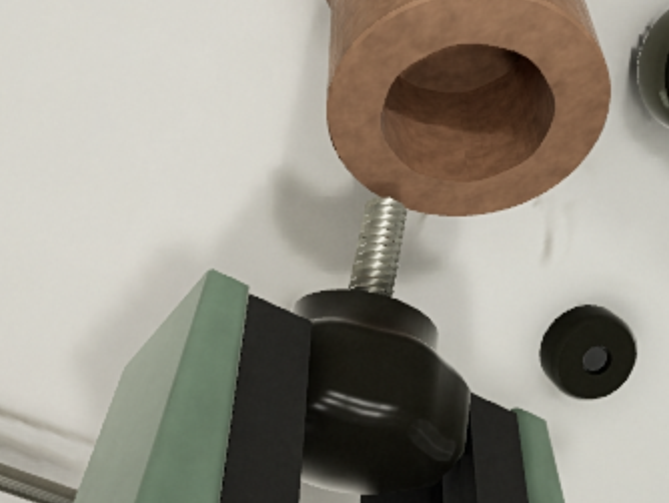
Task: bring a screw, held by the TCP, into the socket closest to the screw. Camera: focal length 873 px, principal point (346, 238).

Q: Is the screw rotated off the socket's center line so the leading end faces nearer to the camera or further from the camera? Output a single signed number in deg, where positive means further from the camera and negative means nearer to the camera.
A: -11
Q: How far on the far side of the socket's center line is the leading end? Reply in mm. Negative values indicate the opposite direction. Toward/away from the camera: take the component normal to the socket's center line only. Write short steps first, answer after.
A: Leading end at (385, 210), socket at (467, 117)
Gap along the axis ≈ 12.6 mm
Pushed straight in, it lands at (384, 148)
Its miss has a component of 23.3 px further from the camera
Scale that way ≈ 5.65 px/mm
Offset = 23.3 / 5.65 = 4.1 mm
Answer: 4.1
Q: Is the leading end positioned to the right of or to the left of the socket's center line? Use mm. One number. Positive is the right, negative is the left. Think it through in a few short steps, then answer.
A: Leading end at (385, 210), socket at (467, 117)
Gap along the axis ≈ 12.6 mm
Pushed straight in, it lands at (384, 148)
Its miss has a component of 85.2 px to the left
Scale that way ≈ 7.26 px/mm
Offset = 85.2 / 7.26 = 11.7 mm
Answer: -11.7
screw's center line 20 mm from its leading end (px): (360, 347)
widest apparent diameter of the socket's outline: 176 px
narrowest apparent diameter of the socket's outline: 137 px
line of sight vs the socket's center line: 38 degrees
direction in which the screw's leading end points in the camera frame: [0.17, -0.83, 0.53]
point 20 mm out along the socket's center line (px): (481, 220)
